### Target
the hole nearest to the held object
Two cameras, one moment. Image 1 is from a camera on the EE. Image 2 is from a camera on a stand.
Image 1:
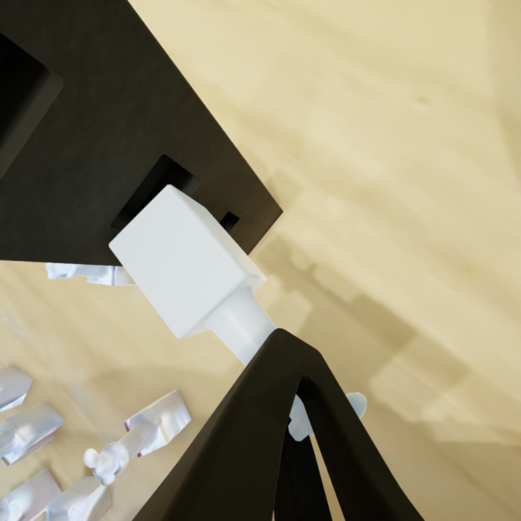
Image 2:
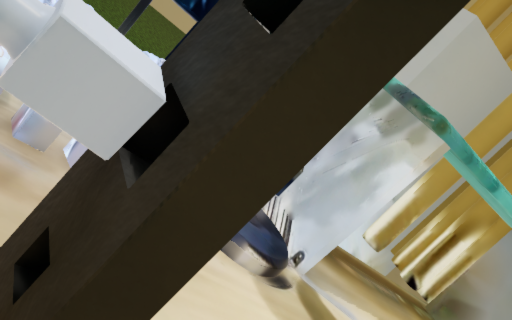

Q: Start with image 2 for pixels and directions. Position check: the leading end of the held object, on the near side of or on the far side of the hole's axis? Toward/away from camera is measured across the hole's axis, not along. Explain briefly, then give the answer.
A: Image 2: leading end at (136, 113), hole at (150, 133)
Image 1: leading end at (160, 223), hole at (161, 201)
Let g be the gap along the axis, d the offset away from image 2's camera, and s the offset downward in image 2
s ≈ -2.4 mm
In image 2 it looks 6.4 mm out along the axis: 0.9 g + 0.43 d = 6.4
In image 1 it looks 5.0 mm across the axis (down is positive): 0.88 d - 0.48 s = 5.0
Solving: g = 5.0 mm, d = 4.4 mm
So: Far side
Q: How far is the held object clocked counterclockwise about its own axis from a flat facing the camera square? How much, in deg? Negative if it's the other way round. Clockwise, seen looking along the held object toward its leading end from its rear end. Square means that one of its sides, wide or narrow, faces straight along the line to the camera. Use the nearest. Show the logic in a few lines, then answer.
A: Across its leading end, its midline runs from (107, 142) to (165, 83)
Square to the camera, that would run from (108, 146) to (162, 79)
So it's rolled about 18° clockwise
So: -18
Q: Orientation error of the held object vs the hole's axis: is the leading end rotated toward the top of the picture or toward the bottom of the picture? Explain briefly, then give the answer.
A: Leading end at (136, 113)
30 mm back along its center line: (44, 41)
If it were straight, that would be at (41, 49)
The difference has a component of 8.6 px toward the top of the picture
At about 4.0 px/mm, that's 8.6 / 4.0 = 2.2 mm
Its rear end leans asin(2.2 / 30) = 4° that way, so its leading end points toward the bottom of the picture
So: Down
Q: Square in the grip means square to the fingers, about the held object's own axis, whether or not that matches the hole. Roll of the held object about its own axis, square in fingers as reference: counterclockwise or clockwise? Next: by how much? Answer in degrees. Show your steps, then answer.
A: Across its leading end, its midline runs from (107, 142) to (165, 83)
Square in the fingers, that would run from (109, 147) to (162, 79)
So it's rolled about 22° clockwise
So: 22 degrees clockwise
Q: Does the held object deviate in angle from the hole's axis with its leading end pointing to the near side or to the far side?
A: Near side
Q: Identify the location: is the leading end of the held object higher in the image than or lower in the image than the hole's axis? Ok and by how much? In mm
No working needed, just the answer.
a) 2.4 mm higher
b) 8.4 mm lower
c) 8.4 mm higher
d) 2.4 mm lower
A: a
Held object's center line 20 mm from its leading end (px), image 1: (200, 272)
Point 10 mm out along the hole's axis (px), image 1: (183, 221)
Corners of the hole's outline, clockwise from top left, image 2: (171, 81), (190, 122), (127, 190), (116, 142)
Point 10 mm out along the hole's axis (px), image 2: (121, 114)
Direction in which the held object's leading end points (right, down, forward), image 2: [0.67, 0.56, 0.48]
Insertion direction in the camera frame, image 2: [0.66, 0.48, 0.59]
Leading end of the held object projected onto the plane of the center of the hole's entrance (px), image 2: (149, 122)
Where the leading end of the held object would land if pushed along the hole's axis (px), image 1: (149, 213)
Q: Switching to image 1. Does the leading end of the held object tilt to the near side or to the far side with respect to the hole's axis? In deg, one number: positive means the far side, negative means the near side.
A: 0
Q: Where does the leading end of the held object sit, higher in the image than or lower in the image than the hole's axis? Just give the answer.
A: Lower
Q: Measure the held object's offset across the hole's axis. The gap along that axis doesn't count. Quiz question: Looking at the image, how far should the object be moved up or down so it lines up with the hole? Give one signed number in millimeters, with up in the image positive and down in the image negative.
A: +5.0 mm
